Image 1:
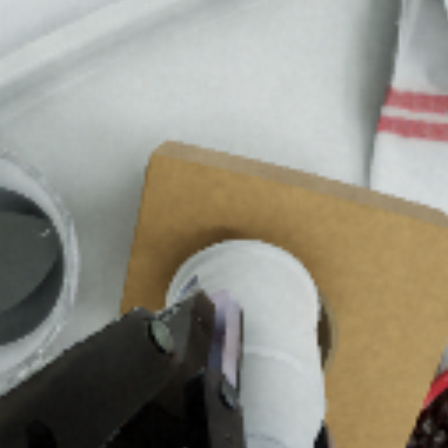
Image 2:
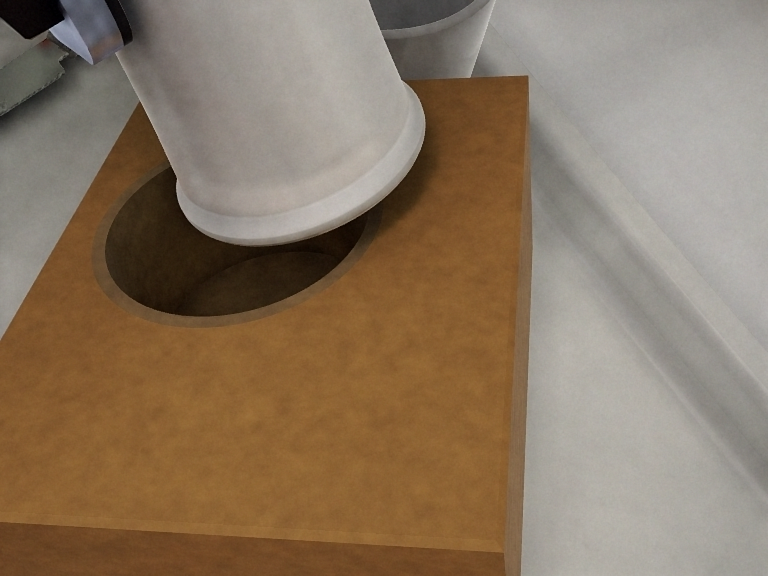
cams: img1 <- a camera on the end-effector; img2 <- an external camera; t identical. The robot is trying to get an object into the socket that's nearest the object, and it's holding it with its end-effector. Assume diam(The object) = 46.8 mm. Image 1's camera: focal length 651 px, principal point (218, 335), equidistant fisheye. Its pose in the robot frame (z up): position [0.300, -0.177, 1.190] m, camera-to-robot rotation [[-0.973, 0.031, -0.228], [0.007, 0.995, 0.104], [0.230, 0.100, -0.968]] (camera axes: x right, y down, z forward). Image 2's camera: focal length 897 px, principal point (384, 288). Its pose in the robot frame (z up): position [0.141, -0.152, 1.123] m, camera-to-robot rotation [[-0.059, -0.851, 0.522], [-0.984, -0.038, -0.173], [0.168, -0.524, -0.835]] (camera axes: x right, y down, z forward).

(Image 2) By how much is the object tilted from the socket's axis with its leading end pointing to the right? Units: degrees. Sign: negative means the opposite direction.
8
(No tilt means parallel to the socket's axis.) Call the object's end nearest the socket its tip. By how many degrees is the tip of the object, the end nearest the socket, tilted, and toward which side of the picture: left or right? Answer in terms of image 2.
8° to the right
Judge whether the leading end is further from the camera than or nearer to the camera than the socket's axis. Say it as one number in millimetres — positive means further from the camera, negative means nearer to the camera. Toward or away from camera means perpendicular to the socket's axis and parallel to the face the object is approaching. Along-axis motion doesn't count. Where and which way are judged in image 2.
2.3
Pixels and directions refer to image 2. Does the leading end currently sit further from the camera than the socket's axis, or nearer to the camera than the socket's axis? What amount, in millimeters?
Further, 2.3 mm
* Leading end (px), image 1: (242, 309)
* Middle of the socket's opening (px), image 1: (256, 340)
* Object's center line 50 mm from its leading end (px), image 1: (246, 407)
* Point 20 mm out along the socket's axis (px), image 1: (258, 366)
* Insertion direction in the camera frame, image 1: [0.02, -0.38, 0.93]
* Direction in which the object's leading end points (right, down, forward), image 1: [0.01, -0.51, 0.86]
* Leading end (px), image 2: (301, 156)
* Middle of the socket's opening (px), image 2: (237, 218)
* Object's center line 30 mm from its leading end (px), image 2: (237, 10)
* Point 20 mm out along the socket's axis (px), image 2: (207, 128)
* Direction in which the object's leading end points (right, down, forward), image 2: [0.28, 0.67, 0.69]
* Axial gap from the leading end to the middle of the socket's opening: 8.1 mm
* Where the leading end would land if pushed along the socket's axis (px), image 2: (310, 191)
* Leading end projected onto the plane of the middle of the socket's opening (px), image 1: (242, 300)
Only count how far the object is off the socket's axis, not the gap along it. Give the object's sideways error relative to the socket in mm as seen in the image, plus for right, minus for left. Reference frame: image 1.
-3.8 mm
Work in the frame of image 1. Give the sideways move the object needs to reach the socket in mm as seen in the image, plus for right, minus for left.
+3.8 mm
